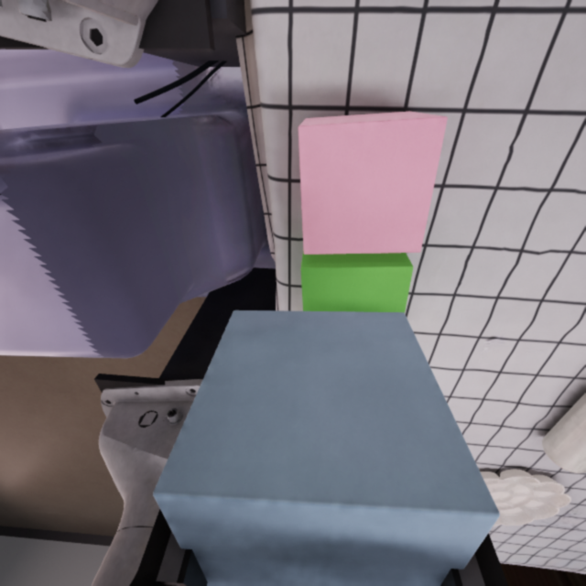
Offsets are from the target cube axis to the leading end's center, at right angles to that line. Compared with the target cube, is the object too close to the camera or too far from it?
Too close

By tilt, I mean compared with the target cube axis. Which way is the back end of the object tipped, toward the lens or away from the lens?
Toward the lens

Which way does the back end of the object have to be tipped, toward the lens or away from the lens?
Away from the lens

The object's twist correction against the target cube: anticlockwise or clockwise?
The twist correction is anticlockwise.

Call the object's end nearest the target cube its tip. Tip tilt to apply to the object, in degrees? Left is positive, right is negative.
-2°

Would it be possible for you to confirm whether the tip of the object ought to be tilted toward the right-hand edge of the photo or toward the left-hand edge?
It ought to be tilted toward the right-hand edge.

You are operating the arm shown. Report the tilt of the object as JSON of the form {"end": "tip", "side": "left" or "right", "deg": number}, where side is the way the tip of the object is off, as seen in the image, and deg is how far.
{"end": "tip", "side": "left", "deg": 2}

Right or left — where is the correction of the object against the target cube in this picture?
Right

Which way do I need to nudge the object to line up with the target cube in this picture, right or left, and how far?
Right, 23.6 mm
